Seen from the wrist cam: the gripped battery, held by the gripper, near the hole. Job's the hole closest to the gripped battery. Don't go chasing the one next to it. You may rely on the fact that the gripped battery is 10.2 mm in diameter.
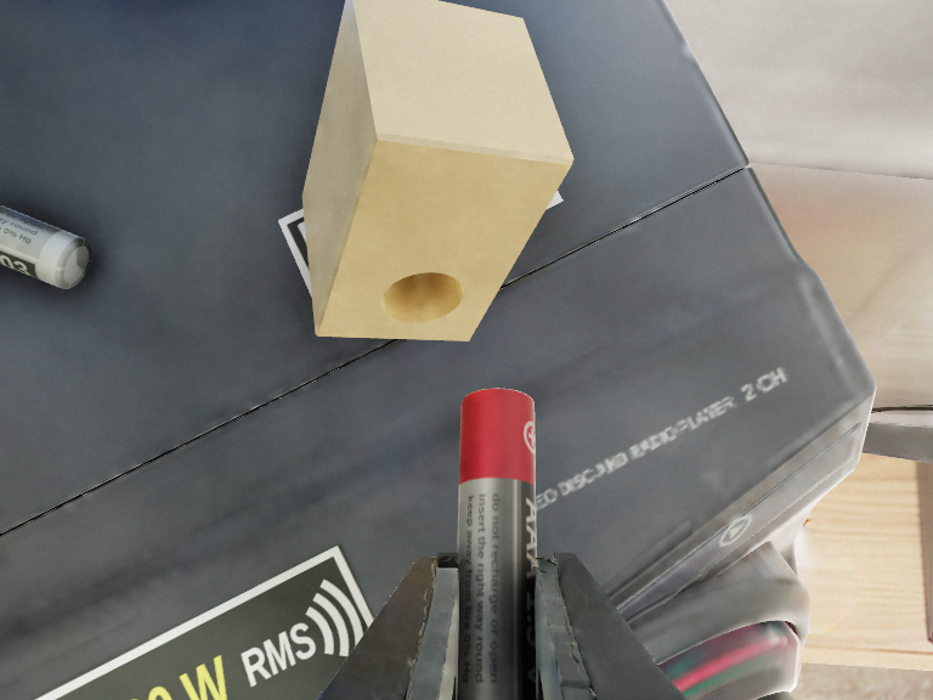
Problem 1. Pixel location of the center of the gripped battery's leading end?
[497, 392]
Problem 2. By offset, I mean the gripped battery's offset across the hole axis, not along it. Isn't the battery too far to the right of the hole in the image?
Yes
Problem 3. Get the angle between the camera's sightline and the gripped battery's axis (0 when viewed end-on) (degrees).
68°
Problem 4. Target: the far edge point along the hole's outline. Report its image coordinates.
[429, 321]
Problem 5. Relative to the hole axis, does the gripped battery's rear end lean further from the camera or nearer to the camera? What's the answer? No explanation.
Further
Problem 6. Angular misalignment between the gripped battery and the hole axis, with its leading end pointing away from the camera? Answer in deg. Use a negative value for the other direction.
-5
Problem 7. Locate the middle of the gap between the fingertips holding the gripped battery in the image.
[497, 595]
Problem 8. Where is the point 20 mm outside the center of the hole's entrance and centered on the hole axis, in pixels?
[444, 413]
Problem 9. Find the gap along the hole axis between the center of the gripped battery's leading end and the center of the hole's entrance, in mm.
19 mm
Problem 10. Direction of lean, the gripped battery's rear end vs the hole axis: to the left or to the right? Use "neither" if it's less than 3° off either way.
Left
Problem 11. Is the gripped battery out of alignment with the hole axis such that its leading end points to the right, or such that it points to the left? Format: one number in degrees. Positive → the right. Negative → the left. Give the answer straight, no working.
13
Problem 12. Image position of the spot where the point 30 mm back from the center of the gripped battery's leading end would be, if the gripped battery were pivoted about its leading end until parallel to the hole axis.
[548, 607]
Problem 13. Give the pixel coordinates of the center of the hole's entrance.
[423, 298]
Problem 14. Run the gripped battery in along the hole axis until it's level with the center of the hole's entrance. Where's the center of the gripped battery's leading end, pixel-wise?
[473, 287]
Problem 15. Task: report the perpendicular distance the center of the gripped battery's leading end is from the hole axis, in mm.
8 mm
